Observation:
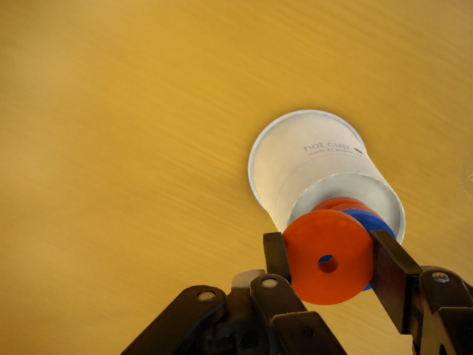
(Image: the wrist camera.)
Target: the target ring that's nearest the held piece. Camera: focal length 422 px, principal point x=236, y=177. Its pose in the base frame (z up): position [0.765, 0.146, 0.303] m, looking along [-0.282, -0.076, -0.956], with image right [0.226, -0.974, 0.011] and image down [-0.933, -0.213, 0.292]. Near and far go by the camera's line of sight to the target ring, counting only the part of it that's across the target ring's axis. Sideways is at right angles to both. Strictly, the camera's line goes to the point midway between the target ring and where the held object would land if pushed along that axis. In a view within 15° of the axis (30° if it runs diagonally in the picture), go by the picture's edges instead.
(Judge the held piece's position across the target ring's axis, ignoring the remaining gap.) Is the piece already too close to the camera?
Yes
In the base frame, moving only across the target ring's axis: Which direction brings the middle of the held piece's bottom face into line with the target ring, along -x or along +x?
-x
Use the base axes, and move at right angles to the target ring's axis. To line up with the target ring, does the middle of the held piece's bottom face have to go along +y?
No
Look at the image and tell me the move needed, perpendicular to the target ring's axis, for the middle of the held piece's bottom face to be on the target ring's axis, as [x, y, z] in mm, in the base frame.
[-4.0, -18.7, 0.0]
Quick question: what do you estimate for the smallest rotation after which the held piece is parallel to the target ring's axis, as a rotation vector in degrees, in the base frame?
[1, 0, 0]
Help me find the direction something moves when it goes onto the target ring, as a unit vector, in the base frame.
[0.00, 0.00, -1.00]
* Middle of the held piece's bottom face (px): x=322, y=252
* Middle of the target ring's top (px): x=356, y=256
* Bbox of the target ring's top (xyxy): [313, 216, 398, 294]
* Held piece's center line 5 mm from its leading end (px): x=325, y=258
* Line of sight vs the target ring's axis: 32 degrees
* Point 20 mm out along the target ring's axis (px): x=370, y=280
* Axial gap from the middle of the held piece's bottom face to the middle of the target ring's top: 0.012 m
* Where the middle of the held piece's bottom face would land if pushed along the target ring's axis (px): x=317, y=239
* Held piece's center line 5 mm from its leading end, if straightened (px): x=325, y=258
